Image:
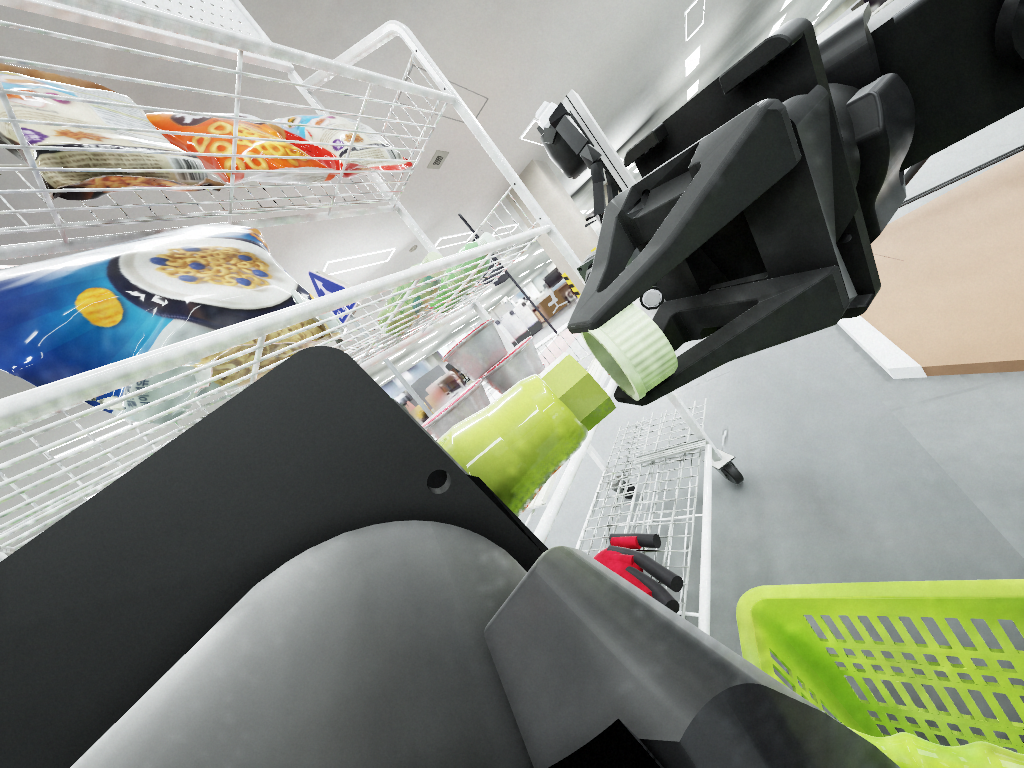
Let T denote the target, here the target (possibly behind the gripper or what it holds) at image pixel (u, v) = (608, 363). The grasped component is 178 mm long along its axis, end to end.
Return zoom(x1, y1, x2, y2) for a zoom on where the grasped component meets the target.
zoom(440, 280, 670, 510)
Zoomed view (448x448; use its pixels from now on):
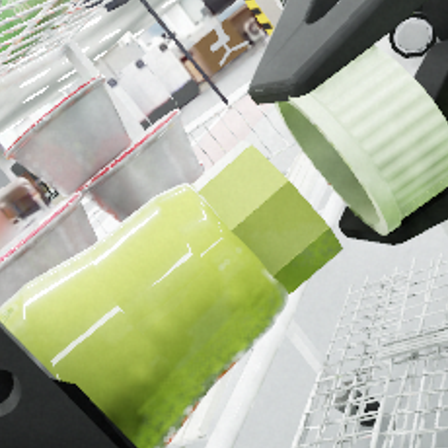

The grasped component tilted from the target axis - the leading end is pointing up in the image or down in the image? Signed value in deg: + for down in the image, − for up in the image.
-4

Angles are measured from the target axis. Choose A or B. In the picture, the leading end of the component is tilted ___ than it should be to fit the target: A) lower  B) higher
B

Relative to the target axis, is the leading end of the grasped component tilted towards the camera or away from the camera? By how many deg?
0°

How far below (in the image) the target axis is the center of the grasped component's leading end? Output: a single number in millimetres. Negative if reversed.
0.4

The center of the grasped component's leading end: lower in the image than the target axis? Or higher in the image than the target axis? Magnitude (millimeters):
Lower, 0.4 mm
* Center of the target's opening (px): (327, 162)
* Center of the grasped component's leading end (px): (291, 192)
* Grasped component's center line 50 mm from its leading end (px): (90, 368)
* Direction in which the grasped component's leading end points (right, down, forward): [0.74, -0.67, -0.10]
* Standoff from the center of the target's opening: 8.2 mm
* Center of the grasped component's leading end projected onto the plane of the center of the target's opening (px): (328, 164)
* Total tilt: 4°
